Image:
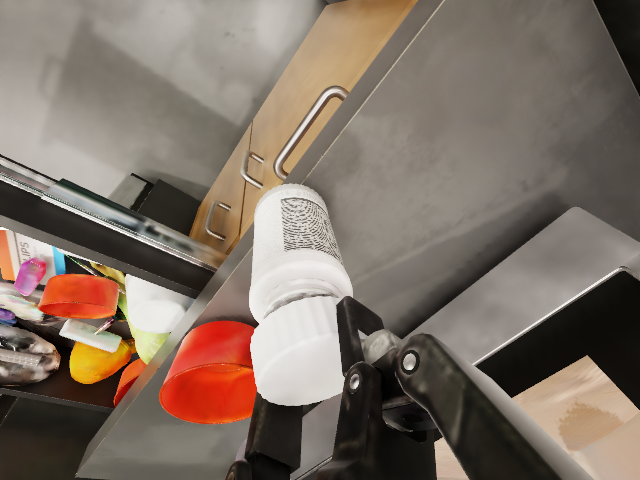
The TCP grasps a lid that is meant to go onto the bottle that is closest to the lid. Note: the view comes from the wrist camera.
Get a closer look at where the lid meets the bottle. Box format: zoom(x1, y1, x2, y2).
zoom(240, 260, 410, 430)
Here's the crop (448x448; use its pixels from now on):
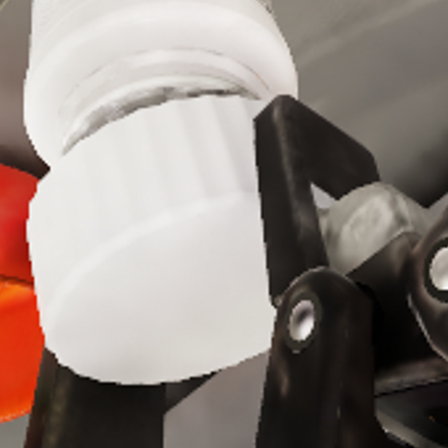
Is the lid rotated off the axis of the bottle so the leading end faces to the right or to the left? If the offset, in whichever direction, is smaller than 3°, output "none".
Left
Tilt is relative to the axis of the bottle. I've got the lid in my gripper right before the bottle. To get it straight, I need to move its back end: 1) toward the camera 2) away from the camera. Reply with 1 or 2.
1
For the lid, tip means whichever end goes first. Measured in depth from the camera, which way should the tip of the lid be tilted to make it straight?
Away from the camera
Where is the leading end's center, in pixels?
(177, 198)
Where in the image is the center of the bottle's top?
(170, 170)
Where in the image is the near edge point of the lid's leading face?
(165, 100)
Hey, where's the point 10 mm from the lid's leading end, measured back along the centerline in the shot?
(192, 249)
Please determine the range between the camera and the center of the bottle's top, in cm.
15.1 cm
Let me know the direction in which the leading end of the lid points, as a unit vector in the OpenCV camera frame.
[-0.27, -0.59, 0.76]
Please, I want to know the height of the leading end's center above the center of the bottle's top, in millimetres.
6.0
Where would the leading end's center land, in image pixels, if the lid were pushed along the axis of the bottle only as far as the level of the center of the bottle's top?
(174, 171)
